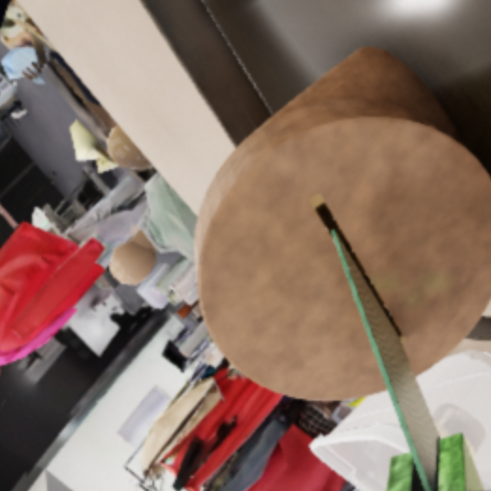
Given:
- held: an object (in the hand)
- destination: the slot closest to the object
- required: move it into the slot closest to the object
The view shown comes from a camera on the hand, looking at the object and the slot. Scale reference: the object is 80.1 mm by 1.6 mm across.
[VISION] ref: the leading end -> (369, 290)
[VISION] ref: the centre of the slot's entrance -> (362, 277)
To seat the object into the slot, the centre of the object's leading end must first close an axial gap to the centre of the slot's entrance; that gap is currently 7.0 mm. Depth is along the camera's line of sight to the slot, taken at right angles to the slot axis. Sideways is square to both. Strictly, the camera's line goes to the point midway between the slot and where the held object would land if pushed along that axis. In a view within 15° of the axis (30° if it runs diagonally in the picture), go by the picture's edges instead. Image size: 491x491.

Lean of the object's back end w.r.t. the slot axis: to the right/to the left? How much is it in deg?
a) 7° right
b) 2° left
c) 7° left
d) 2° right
c
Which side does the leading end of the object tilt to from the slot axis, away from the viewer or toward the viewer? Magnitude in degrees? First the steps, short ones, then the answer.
If it were straight, the object would be seen about 36° from end-on
It's seen about 47° from end-on
Its back end leans 47 - 36 = 11° away from the viewer, so its leading end points toward the viewer
So: 11° toward
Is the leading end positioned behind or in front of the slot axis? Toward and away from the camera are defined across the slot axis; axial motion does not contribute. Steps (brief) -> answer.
Leading end at (369, 290), slot at (362, 277)
Gap along the axis ≈ 7.0 mm
Pushed straight in, it lands at (364, 283)
Its miss has a component of 5.4 px away from the viewer
Scale that way ≈ 1.83 px/mm
Offset = 5.4 / 1.83 = 3.0 mm
So: behind
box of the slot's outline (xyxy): [314, 202, 402, 340]
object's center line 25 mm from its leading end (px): (385, 332)
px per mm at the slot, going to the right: 2.2
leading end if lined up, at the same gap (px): (367, 285)
